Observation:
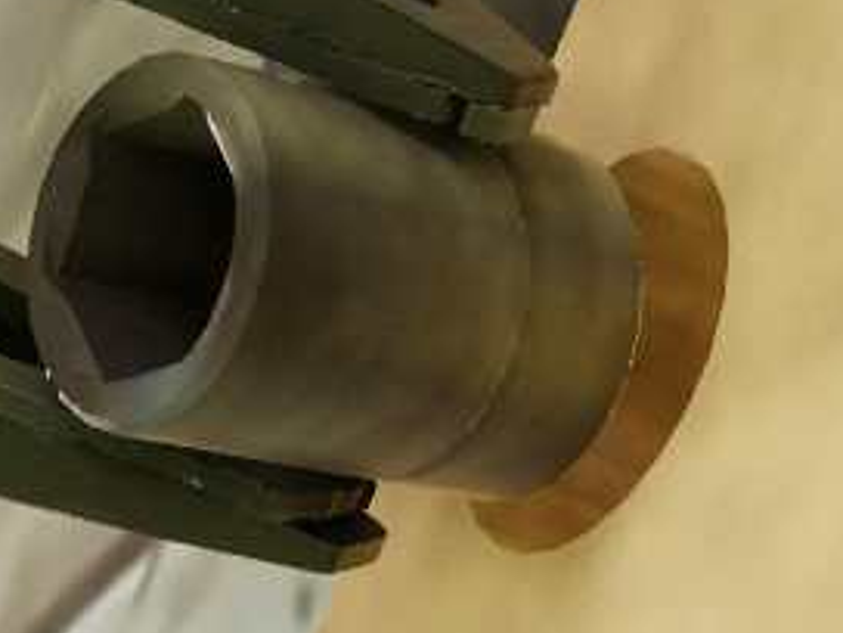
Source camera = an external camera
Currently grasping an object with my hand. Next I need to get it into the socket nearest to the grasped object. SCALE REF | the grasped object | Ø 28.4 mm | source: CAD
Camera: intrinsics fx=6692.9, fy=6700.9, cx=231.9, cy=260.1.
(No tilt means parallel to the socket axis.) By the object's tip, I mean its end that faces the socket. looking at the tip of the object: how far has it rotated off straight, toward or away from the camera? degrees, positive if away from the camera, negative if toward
+12°
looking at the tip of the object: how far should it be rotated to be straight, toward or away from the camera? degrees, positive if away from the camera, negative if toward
-12°
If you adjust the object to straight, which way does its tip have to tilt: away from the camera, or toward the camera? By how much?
Toward the camera, 12 degrees
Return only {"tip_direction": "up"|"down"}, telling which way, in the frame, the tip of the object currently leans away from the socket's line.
{"tip_direction": "up"}
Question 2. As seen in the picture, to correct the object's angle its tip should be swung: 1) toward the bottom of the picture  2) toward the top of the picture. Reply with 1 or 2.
1
